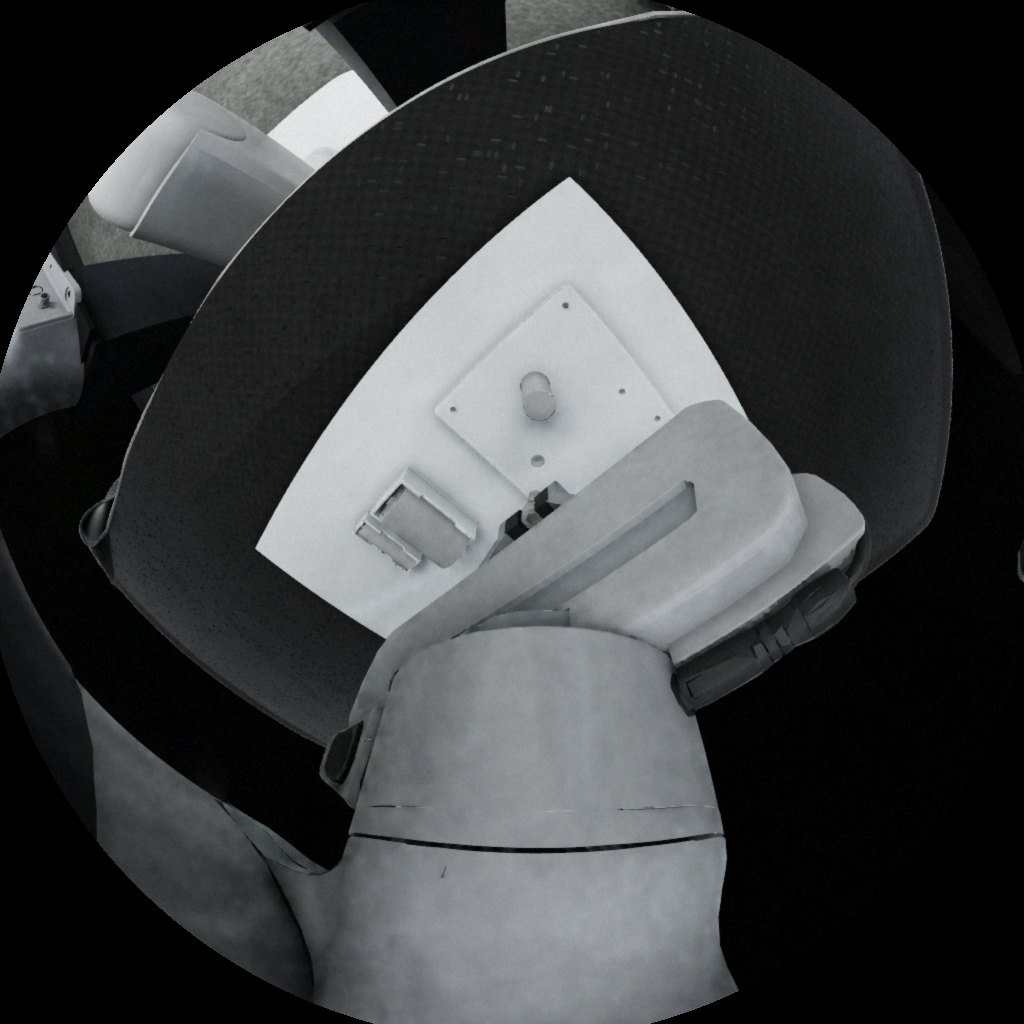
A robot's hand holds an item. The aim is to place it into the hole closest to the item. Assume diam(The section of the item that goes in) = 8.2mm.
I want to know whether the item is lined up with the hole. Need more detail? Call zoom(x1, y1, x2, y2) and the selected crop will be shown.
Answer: zoom(470, 430, 590, 550)
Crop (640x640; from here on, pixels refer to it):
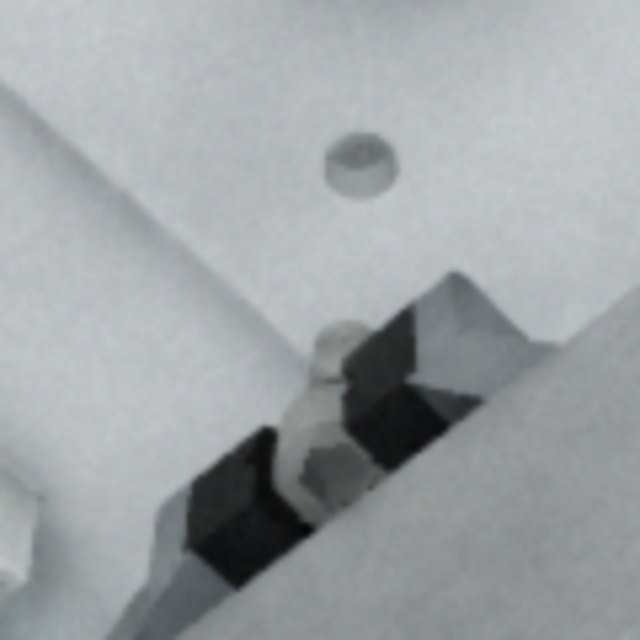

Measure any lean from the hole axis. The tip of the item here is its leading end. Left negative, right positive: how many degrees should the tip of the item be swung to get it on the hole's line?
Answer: -4.4°

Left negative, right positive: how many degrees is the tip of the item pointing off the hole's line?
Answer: 4.4°

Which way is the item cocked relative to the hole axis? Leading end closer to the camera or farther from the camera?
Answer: Farther

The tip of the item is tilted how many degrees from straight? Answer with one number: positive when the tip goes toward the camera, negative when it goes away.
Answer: -6.3°

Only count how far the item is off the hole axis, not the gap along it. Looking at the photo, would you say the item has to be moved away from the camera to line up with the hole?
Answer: No

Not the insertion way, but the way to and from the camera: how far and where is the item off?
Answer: 9.2 mm too far from the camera

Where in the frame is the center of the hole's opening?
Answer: (361, 168)

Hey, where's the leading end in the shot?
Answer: (349, 353)

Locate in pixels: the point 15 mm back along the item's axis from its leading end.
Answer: (343, 414)

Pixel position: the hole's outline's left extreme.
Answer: (324, 172)

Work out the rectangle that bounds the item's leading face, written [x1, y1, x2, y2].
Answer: [312, 319, 386, 386]

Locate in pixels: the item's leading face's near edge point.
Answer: (345, 319)

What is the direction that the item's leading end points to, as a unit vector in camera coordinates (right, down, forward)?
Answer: [0.10, -0.46, 0.88]

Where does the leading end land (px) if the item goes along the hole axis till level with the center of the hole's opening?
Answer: (337, 238)

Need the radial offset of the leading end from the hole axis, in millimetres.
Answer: 9.9
